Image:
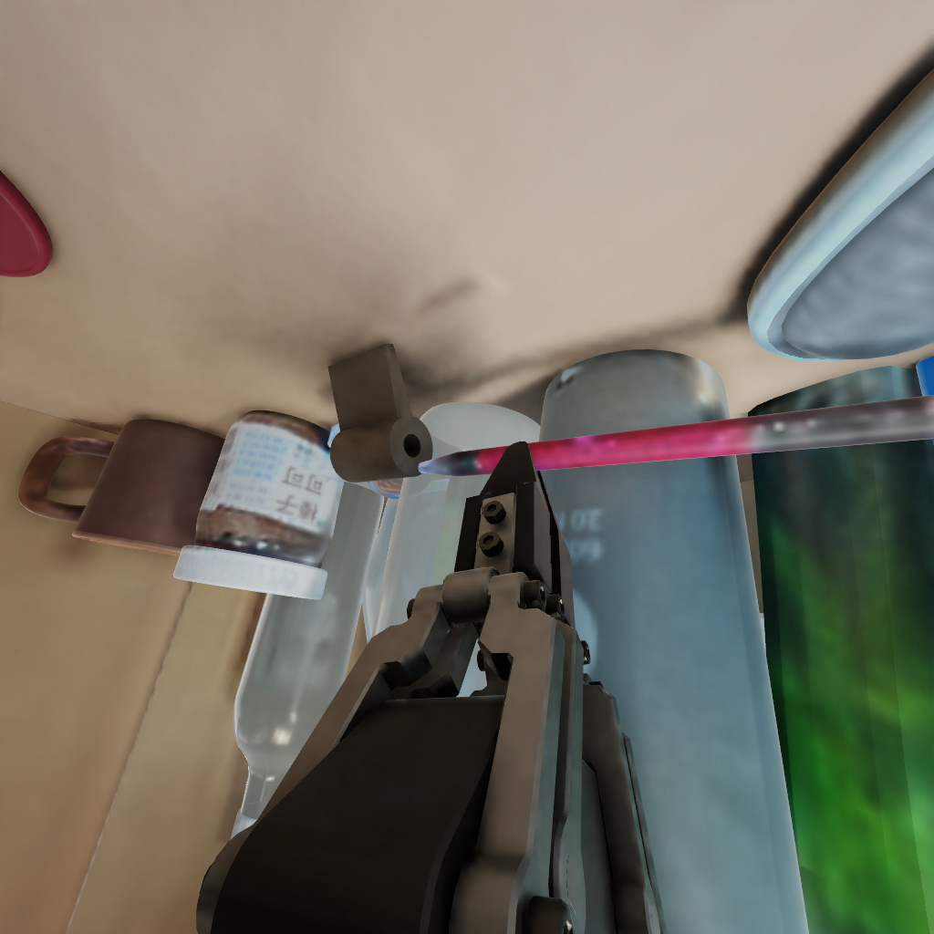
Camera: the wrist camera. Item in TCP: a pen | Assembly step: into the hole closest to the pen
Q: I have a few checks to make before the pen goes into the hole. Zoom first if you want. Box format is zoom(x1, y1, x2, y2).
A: zoom(390, 410, 520, 540)
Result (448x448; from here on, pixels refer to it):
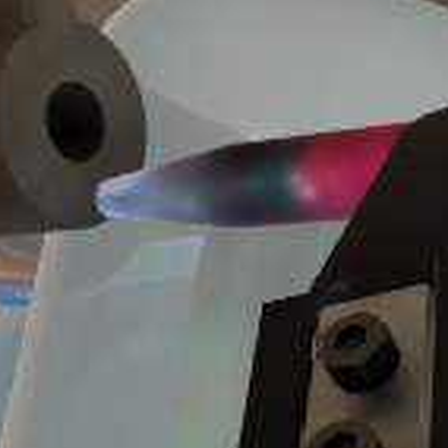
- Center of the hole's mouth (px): [75, 121]
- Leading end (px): [107, 198]
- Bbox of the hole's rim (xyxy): [46, 81, 104, 162]
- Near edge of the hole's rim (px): [46, 125]
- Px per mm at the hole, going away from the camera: 5.7
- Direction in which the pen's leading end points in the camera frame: [-0.85, 0.08, 0.53]
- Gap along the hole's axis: 6.3 mm
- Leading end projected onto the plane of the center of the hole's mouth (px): [70, 203]
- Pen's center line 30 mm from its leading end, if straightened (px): [312, 173]

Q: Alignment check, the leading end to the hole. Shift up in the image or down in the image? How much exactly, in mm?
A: Up, 9.7 mm

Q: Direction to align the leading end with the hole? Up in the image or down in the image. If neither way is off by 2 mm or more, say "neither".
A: Up

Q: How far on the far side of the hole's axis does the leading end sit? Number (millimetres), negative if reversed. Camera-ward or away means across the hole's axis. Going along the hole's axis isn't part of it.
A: -3.1

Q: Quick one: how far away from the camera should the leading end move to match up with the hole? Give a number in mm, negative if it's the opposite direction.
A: 3.1

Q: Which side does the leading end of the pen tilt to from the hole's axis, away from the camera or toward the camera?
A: Toward

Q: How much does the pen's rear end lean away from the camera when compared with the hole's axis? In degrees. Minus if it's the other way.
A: 5
